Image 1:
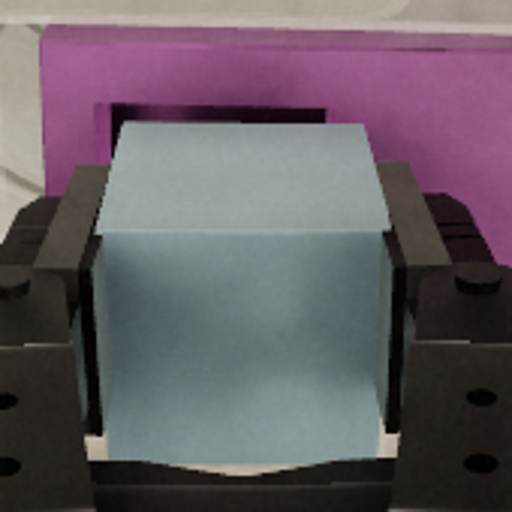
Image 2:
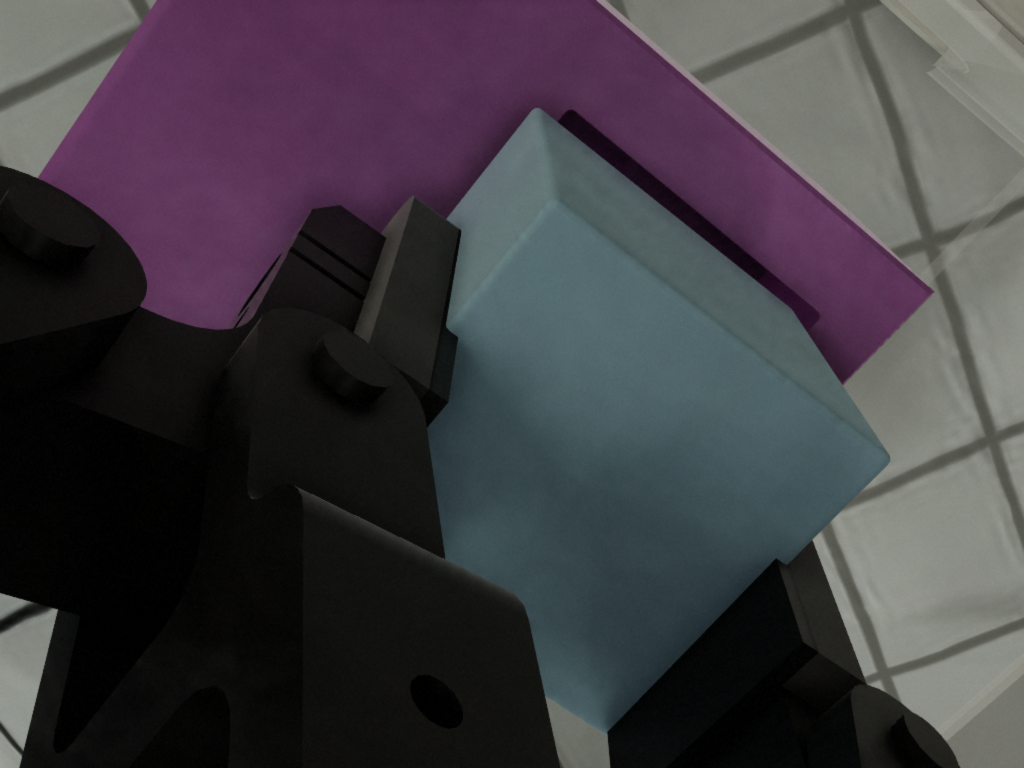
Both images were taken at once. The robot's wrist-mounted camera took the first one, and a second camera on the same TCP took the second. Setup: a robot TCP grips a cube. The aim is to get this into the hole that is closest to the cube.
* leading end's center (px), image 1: [242, 229]
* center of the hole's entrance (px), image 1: [214, 215]
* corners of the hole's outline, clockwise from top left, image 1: [93, 102], [338, 107], [327, 317], [100, 312]
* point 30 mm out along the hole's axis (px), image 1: [208, 317]
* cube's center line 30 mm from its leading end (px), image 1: [243, 336]
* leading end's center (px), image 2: [561, 337]
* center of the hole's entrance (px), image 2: [589, 340]
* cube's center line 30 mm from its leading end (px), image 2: [581, 467]
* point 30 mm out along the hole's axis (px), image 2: [619, 464]
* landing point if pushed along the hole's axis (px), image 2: [558, 320]
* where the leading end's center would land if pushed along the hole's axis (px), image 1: [242, 214]

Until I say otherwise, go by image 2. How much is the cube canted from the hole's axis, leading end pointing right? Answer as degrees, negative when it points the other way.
1

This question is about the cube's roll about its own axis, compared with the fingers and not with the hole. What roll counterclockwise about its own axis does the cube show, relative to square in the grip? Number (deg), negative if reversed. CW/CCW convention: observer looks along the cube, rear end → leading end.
-1

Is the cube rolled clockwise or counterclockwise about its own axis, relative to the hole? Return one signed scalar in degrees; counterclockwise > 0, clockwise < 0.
1

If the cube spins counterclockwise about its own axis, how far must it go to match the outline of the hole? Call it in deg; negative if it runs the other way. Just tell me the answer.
-1

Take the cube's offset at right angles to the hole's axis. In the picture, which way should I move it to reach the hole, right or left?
right

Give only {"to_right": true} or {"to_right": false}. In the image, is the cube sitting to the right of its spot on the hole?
{"to_right": false}

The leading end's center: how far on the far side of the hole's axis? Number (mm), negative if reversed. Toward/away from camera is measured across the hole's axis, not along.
-3
